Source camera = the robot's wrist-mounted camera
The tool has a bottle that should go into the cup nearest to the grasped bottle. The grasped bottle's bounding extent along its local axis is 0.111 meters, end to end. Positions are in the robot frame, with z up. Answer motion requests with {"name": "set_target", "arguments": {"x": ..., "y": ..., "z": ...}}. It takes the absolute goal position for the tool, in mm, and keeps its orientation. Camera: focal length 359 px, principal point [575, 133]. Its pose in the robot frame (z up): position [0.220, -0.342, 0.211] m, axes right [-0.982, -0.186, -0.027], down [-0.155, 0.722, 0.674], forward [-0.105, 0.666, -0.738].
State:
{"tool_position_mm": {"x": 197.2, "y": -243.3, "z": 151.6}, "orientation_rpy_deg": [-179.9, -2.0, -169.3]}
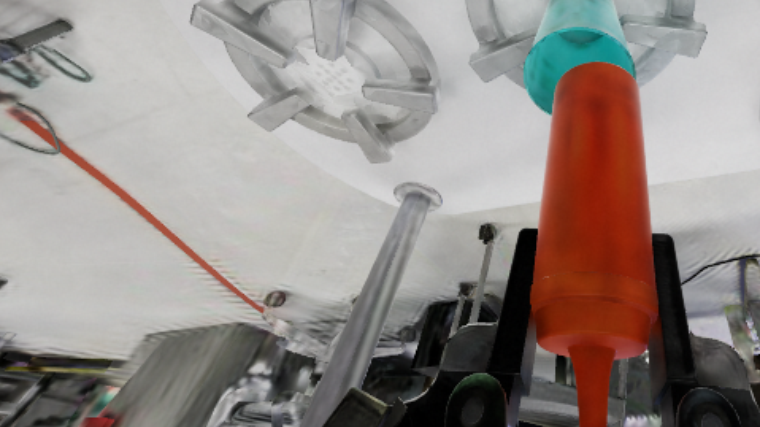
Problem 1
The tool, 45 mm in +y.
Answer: {"name": "set_target", "arguments": {"x": 197.2, "y": -198.3, "z": 151.6}}
